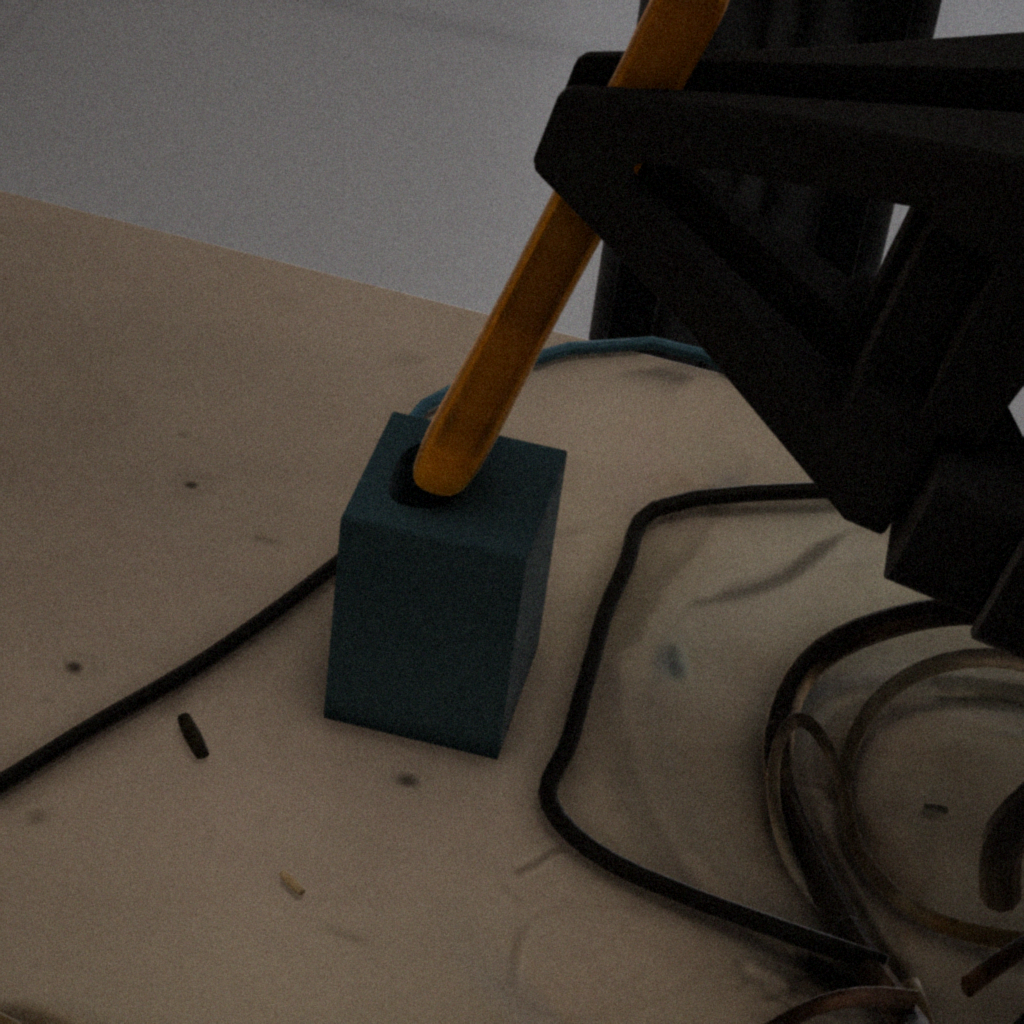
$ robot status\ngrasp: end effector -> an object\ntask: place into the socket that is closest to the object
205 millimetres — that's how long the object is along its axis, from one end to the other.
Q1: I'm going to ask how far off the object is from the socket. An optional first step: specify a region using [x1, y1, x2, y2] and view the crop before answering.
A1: [150, 100, 680, 630]
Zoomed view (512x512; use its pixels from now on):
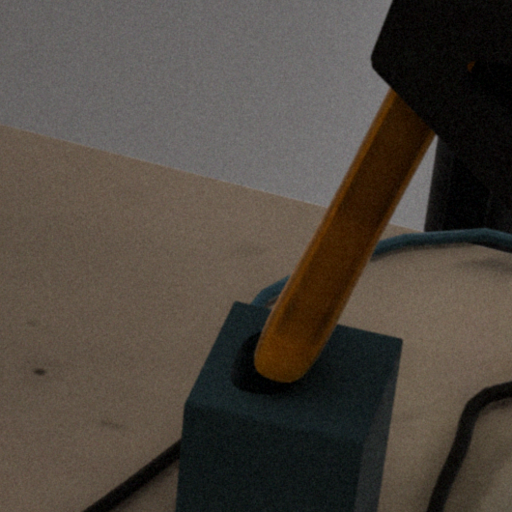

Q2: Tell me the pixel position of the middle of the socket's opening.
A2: (269,362)

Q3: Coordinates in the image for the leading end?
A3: (276,366)

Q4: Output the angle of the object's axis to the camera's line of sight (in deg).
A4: 57.4

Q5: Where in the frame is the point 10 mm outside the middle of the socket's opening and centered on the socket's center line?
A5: (274,317)

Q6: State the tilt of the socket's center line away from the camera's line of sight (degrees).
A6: 53.5

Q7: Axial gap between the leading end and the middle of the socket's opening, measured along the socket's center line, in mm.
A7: 1.3 mm

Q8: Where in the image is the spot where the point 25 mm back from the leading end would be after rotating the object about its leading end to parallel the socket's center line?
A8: (289,251)

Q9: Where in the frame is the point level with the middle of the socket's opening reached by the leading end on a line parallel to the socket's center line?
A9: (275,372)

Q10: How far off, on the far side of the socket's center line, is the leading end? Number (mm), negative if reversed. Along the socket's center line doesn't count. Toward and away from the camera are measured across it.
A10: -2.9

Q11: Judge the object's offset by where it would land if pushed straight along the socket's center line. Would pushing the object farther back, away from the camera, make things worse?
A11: No

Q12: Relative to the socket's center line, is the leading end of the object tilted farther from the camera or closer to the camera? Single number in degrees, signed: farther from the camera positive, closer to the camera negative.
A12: -2.1

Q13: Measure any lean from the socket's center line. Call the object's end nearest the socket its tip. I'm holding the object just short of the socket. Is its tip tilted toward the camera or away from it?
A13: Toward the camera.

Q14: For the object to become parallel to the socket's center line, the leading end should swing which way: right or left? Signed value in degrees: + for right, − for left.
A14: 18.2
